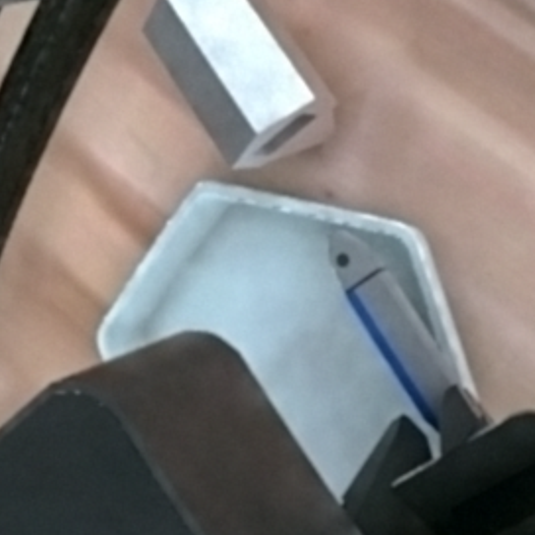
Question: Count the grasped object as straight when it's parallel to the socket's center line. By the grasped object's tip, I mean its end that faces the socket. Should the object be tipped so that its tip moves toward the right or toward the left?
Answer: Its tip should move toward the left.
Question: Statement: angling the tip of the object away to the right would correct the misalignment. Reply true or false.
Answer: false
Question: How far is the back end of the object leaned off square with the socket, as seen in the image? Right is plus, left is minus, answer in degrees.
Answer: -3°
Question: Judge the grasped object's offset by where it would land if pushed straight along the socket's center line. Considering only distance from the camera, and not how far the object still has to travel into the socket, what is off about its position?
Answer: It is too far from the camera
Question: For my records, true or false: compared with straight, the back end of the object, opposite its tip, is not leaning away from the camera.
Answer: True
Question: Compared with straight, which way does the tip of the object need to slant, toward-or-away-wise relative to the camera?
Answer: Toward the camera
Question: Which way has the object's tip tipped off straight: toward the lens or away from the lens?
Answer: Away from the lens, by 5°.
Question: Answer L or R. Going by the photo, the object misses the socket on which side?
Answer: L
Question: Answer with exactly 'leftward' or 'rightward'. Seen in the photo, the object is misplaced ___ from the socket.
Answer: leftward
